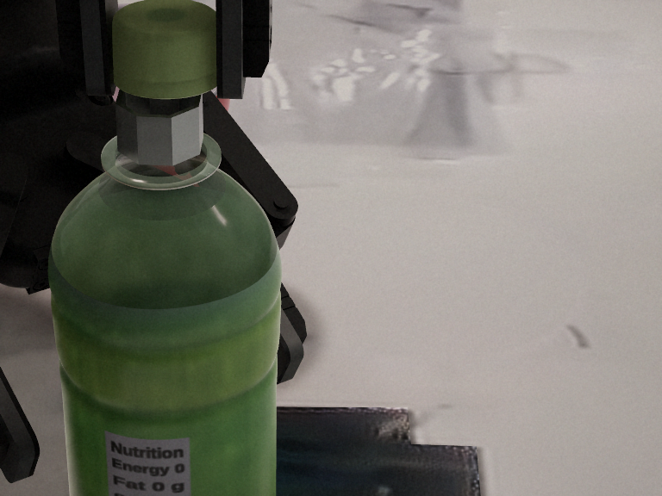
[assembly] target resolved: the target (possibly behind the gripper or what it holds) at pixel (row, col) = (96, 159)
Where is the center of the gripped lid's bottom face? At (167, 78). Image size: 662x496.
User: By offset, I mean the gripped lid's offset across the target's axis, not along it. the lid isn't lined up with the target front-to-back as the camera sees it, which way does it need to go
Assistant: forward, toward the camera

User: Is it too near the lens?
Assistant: No
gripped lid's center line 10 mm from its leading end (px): (166, 43)
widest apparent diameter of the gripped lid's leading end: 108 px
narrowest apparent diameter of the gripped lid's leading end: 41 px
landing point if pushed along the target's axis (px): (167, 85)

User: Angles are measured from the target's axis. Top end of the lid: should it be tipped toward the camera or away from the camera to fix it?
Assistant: toward

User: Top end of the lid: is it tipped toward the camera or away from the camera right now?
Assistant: away
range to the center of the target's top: 52.8 cm
